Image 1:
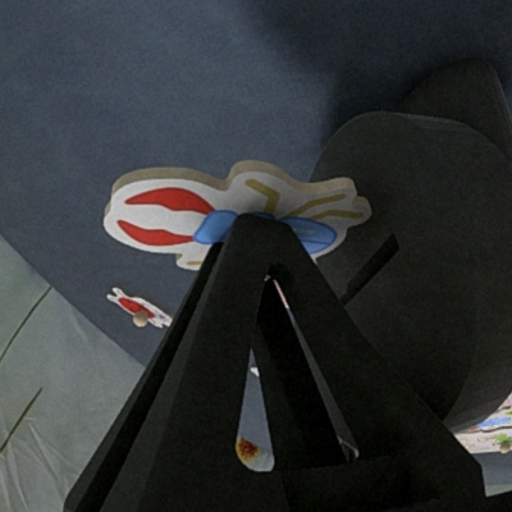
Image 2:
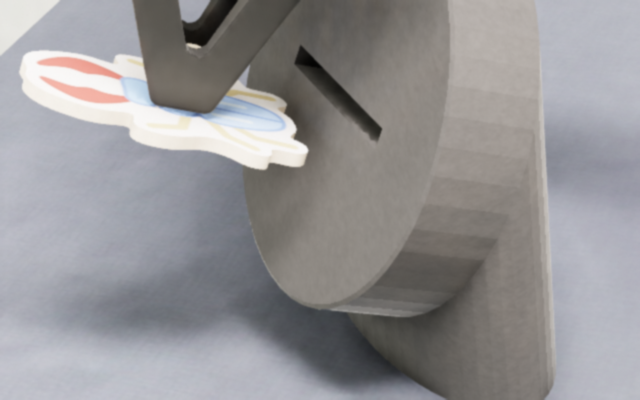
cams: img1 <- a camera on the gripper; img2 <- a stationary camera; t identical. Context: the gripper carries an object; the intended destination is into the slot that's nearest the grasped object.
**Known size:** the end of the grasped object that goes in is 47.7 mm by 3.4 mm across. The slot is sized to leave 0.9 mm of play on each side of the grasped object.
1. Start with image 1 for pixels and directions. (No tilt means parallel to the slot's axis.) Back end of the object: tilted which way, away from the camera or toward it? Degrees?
Toward the camera, 9°
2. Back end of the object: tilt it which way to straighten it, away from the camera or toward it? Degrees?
Away from the camera, 9°
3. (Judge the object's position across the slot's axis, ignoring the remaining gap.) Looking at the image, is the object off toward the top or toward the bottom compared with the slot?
It's off toward the top of the image.
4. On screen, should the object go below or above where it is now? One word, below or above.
below
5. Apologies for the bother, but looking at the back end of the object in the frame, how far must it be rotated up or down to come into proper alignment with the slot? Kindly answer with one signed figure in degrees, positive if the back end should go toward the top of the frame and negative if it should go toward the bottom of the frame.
-6°
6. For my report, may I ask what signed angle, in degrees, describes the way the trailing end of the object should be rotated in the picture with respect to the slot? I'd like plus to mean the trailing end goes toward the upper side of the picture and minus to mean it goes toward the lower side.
-6°
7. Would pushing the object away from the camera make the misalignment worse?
Yes
